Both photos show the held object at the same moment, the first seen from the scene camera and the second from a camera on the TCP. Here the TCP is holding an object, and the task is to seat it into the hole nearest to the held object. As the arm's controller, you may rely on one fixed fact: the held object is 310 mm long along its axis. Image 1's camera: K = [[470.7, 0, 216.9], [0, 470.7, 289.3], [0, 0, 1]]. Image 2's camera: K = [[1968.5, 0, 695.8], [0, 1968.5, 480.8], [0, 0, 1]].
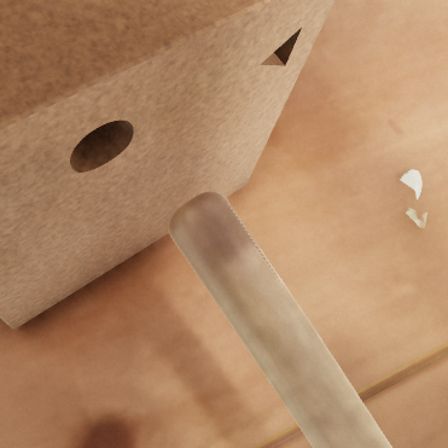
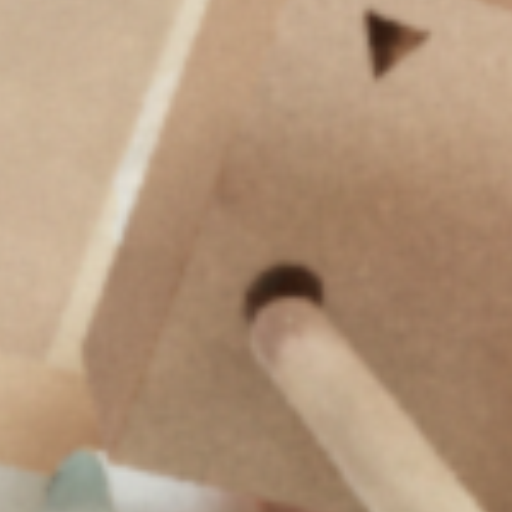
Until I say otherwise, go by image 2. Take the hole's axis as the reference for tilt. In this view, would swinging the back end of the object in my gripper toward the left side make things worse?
No
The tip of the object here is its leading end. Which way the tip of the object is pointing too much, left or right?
It points too much to the left.
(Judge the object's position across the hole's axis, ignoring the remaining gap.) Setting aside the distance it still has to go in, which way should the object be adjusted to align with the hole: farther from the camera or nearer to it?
Farther
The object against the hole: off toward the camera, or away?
toward the camera
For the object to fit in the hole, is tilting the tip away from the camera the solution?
Yes
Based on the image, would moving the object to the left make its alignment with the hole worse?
Yes
